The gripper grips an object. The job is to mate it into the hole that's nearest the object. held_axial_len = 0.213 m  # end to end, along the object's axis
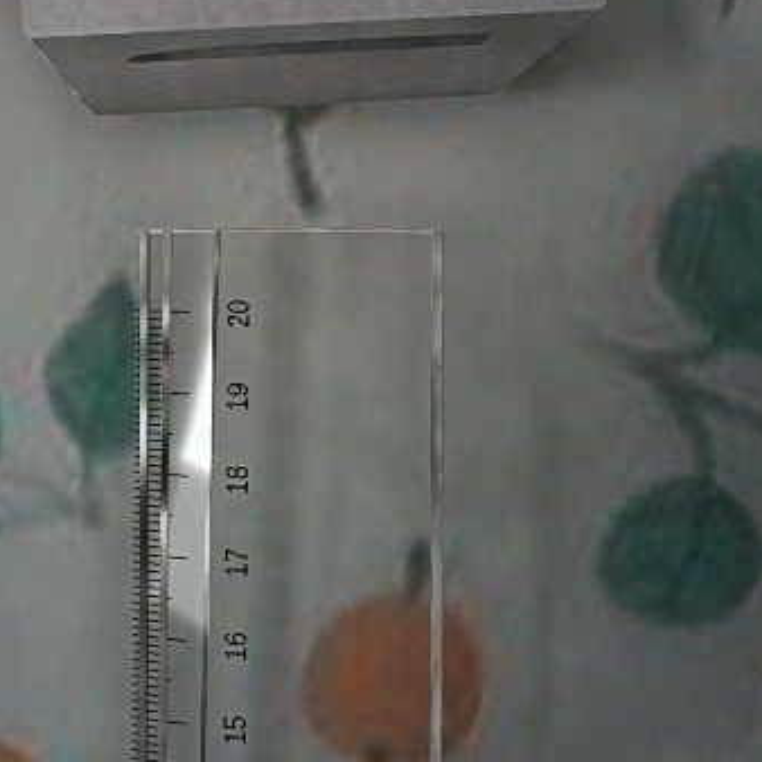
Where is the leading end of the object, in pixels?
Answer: (287, 226)
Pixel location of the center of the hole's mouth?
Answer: (309, 47)
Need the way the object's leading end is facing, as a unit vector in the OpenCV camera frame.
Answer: [0.00, -1.00, 0.02]
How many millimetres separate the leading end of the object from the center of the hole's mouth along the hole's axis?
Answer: 19.8 mm
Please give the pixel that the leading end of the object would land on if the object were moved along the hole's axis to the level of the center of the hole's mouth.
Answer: (277, 64)
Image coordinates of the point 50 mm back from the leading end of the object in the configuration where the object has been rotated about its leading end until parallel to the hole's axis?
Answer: (312, 650)
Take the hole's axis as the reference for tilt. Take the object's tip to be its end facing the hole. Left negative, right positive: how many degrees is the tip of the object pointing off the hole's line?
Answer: 4°
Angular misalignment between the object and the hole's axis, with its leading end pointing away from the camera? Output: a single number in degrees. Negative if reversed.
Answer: -3
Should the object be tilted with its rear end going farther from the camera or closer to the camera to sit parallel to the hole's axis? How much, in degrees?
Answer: closer, 3 degrees
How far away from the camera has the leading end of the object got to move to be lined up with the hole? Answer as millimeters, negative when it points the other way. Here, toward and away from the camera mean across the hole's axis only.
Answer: -8.0
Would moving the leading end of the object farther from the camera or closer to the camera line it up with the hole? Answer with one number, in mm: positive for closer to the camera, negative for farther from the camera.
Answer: 8.0
